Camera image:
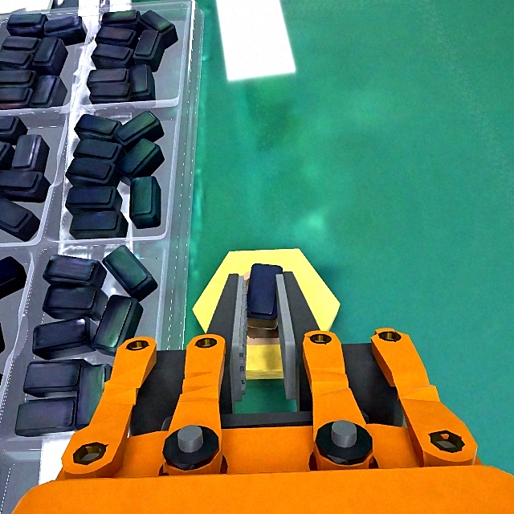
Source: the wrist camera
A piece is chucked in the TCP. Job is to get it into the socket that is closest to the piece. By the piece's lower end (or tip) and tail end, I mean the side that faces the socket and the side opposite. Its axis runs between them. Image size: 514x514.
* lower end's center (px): (264, 301)
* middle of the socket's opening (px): (265, 306)
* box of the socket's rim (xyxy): [246, 275, 286, 338]
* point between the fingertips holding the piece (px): (261, 297)
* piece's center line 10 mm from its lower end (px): (264, 291)
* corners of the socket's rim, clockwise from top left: (246, 277), (283, 275), (286, 337), (246, 338)
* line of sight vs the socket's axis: 21 degrees
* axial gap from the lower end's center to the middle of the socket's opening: 5.9 mm
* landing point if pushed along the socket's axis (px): (264, 305)
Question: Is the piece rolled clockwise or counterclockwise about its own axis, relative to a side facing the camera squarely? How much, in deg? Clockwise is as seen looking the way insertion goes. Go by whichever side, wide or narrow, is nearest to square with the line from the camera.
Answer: clockwise, 10 degrees
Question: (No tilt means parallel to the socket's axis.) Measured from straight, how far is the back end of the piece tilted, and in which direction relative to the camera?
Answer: 4°, away from the camera
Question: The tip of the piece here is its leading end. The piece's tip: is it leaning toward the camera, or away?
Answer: toward
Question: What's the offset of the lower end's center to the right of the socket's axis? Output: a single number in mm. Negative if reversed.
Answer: -0.3
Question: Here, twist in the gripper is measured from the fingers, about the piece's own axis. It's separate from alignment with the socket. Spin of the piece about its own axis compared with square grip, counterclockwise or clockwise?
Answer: clockwise
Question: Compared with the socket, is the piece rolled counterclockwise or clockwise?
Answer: clockwise
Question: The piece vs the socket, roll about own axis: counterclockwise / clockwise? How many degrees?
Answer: clockwise, 9 degrees
